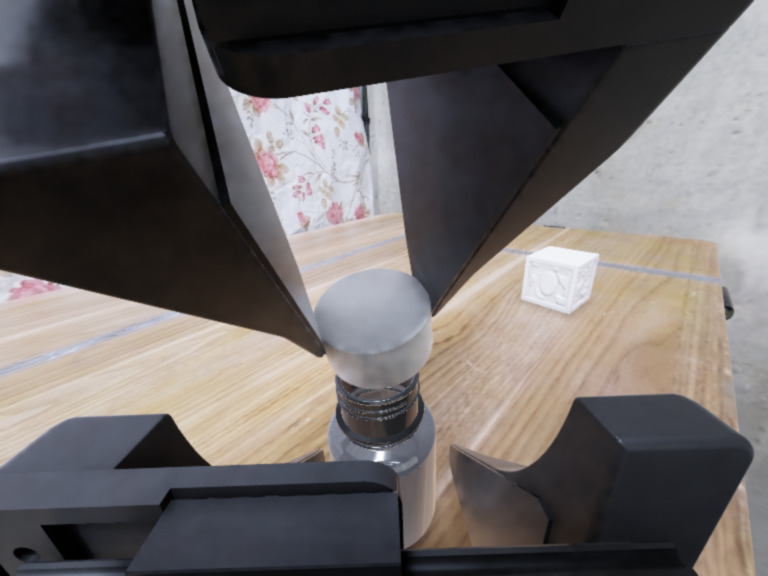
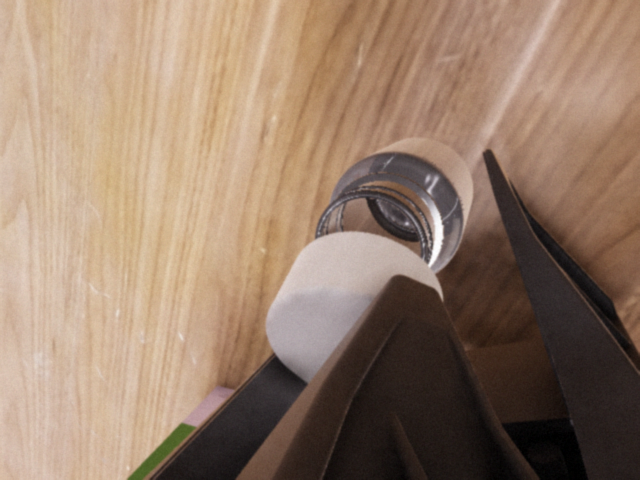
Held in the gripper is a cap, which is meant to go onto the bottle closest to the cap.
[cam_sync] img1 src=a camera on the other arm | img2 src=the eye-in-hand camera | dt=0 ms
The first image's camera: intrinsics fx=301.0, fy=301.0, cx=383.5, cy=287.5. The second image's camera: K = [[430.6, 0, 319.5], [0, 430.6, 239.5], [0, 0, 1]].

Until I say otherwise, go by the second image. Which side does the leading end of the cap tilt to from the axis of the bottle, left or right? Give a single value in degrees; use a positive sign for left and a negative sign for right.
3.4
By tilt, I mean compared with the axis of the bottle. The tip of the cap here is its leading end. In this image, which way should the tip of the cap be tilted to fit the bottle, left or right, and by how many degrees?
Right, 3.4 degrees
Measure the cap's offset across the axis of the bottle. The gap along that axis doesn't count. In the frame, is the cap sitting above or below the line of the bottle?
Below
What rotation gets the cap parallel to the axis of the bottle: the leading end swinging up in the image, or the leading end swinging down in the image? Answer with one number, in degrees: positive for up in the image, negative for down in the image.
-18.3
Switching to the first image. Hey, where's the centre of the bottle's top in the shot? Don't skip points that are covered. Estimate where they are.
[376, 371]
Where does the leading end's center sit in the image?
[379, 341]
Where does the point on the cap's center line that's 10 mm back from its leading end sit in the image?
[375, 322]
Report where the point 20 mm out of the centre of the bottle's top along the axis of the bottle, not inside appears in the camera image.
[373, 327]
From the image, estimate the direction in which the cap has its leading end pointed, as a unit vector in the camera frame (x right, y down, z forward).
[0.13, 0.74, 0.65]
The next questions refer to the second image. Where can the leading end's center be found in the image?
[364, 292]
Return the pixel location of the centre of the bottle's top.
[367, 249]
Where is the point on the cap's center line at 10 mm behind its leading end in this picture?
[354, 322]
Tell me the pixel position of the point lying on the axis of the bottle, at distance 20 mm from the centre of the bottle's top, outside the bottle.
[344, 276]
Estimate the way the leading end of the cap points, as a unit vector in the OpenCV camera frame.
[0.30, -0.60, 0.74]
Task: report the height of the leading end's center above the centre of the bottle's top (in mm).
17.8
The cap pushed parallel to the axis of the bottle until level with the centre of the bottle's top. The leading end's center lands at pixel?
[382, 266]
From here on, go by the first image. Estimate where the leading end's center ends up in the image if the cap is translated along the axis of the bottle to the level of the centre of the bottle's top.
[382, 381]
